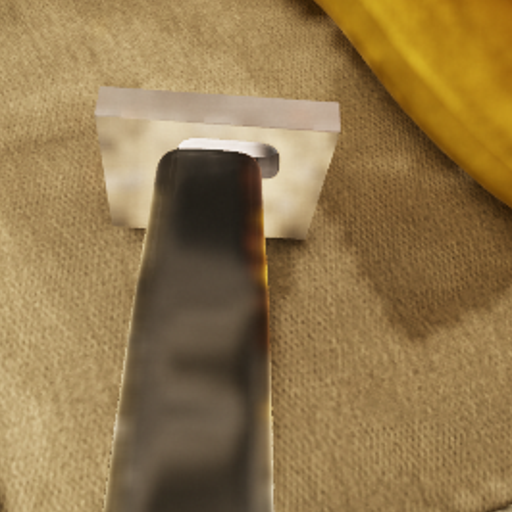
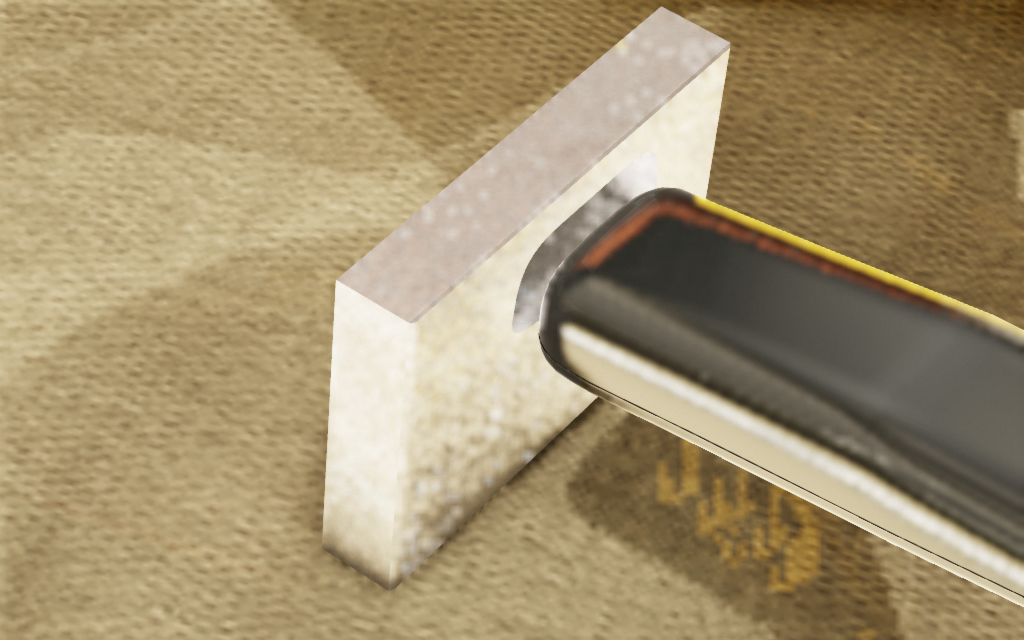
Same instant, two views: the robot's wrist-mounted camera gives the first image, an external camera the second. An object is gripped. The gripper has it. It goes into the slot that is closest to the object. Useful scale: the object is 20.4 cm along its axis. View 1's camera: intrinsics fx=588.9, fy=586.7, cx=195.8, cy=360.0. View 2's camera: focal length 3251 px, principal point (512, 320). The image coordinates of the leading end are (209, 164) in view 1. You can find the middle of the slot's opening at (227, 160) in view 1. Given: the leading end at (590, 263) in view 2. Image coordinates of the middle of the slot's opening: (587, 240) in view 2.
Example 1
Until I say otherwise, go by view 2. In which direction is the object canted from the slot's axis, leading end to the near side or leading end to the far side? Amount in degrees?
5° to the far side
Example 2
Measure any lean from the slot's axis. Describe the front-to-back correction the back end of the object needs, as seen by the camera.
Leaning away from the camera
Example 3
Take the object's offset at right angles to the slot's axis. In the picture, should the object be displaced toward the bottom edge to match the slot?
No
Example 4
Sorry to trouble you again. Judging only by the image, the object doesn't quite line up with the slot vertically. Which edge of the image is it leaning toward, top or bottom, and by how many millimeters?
Bottom, 3 mm
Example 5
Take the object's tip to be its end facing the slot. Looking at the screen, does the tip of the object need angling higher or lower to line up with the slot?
Higher
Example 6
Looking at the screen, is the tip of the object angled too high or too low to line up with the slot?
Too low
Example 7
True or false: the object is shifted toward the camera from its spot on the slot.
True
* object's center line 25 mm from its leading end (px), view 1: (207, 208)
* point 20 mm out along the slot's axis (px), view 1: (225, 198)
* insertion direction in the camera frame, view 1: [0.06, -0.91, 0.42]
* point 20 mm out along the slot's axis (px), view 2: (679, 292)
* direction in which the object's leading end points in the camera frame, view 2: [-0.81, -0.38, 0.45]
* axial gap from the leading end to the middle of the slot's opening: 5 mm
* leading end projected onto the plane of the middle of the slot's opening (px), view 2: (566, 249)
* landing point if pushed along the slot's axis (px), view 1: (210, 153)
